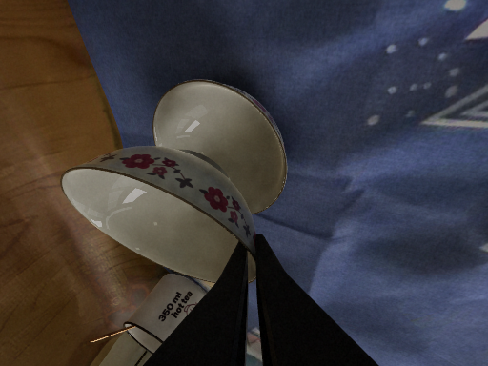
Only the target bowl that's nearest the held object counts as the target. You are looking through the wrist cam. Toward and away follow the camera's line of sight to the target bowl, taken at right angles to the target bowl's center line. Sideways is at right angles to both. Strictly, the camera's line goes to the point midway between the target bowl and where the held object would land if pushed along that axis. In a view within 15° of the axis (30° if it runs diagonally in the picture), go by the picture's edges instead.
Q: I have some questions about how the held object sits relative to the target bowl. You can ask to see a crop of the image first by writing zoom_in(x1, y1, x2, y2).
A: zoom_in(100, 10, 370, 280)
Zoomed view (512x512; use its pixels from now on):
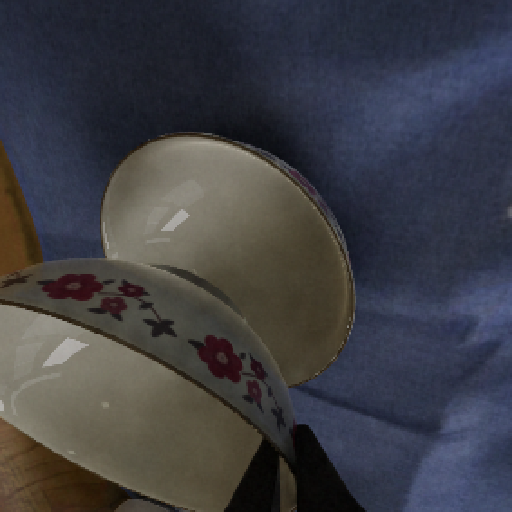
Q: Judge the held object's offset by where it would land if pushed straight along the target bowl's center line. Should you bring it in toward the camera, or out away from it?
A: Out away from it
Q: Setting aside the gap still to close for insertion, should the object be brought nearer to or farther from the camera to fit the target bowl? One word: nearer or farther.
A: farther
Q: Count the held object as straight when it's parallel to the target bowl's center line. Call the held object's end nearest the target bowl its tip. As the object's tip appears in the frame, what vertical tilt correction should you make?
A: Tip tilted down
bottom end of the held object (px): x=185, y=315
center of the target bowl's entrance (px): x=216, y=280
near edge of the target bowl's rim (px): x=303, y=195
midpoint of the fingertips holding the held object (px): x=286, y=449
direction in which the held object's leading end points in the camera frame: [0.33, -0.75, 0.57]
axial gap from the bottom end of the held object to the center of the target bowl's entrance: 2.40 cm
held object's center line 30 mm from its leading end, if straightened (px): x=115, y=384
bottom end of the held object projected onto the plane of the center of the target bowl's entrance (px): x=227, y=273
